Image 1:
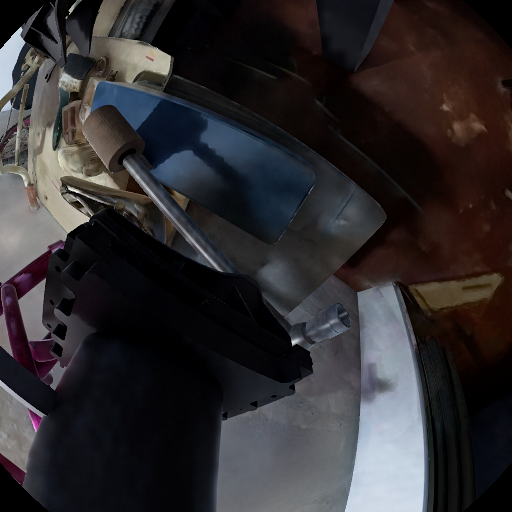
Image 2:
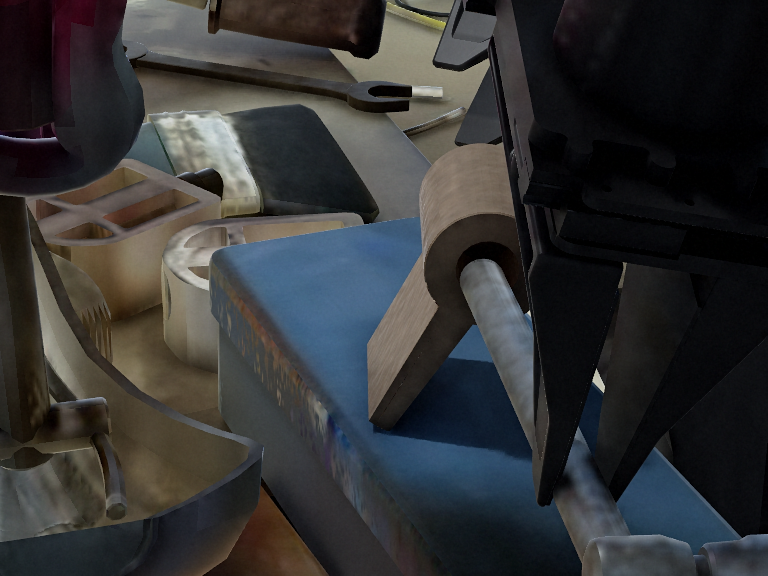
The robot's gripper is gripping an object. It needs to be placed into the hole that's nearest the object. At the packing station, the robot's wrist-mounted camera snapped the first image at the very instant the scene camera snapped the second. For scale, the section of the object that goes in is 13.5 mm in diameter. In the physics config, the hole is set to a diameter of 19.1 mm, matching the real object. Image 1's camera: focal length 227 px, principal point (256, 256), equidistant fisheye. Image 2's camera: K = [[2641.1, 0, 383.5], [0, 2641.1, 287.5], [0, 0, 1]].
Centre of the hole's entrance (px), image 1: (127, 156)
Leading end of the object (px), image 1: (128, 159)
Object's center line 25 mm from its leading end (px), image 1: (143, 177)
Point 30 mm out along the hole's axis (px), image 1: (146, 180)
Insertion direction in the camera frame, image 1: [-0.64, -0.74, -0.20]
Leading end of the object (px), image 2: (481, 278)
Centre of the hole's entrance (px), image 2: (487, 270)
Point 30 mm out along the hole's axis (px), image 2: (492, 315)
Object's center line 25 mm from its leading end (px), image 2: (495, 308)
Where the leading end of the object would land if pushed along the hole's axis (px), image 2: (481, 276)
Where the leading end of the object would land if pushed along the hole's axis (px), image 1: (127, 157)
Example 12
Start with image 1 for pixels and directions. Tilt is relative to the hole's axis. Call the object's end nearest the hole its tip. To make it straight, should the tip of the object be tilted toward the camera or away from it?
The tip should be tilted 8.6° toward the camera.
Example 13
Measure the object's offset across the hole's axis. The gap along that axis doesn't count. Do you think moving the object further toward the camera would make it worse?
No
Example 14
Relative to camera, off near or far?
Far
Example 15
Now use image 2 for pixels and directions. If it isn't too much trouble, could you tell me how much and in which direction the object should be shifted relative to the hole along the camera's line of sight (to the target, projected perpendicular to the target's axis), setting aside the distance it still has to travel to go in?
1.7 mm toward the camera
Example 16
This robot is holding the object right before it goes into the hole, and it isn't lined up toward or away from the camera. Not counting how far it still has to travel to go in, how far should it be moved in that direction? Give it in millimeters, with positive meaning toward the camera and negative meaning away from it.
+1.7 mm
